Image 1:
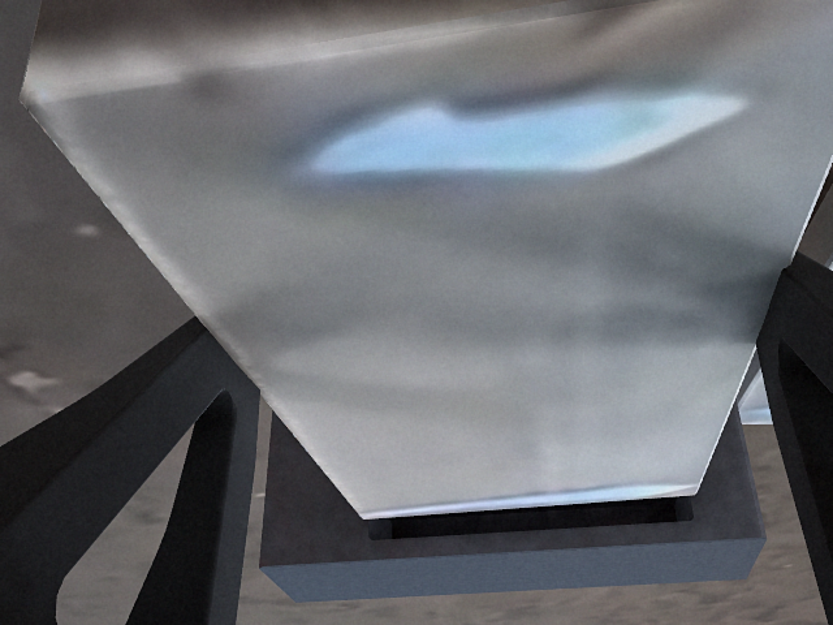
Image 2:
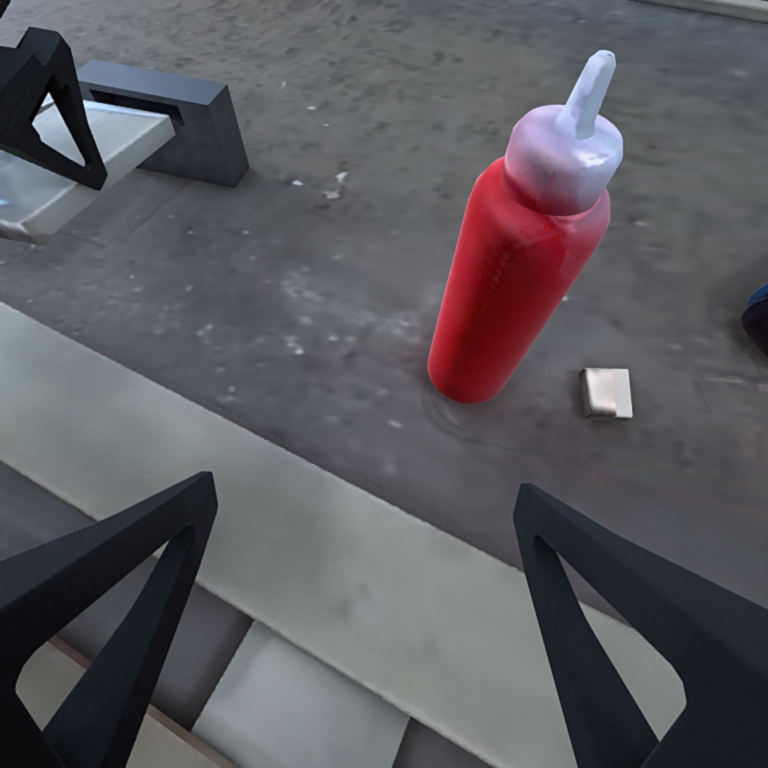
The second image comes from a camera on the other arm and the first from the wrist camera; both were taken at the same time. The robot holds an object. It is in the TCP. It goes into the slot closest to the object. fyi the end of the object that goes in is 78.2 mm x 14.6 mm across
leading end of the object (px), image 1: (521, 478)
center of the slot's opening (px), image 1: (525, 500)
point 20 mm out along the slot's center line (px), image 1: (519, 469)
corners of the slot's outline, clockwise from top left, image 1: (369, 481), (683, 459), (694, 520), (368, 540)
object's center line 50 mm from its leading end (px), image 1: (503, 402)
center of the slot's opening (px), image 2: (137, 107)
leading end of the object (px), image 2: (129, 116)
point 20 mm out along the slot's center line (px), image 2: (123, 120)
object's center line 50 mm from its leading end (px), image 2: (88, 145)
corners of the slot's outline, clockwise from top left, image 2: (88, 88), (177, 105), (185, 126), (99, 109)
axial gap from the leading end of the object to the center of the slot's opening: 0.0132 m
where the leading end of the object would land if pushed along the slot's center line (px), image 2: (137, 108)
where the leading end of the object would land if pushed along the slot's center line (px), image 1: (524, 498)

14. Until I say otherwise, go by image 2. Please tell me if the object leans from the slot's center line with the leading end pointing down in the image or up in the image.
down

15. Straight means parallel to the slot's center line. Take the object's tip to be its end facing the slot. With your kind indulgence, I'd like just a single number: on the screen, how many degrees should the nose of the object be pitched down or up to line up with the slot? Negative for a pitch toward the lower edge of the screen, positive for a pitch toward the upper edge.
+3.9°

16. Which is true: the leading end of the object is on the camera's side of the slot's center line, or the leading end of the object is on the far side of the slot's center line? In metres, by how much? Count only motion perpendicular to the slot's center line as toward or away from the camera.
far side, 0.0002 m

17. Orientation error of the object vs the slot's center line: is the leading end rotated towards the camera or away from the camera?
away

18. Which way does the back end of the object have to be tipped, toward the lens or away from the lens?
Away from the lens

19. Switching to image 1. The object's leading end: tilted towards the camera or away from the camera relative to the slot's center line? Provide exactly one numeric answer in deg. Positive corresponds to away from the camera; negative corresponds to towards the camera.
+4.8
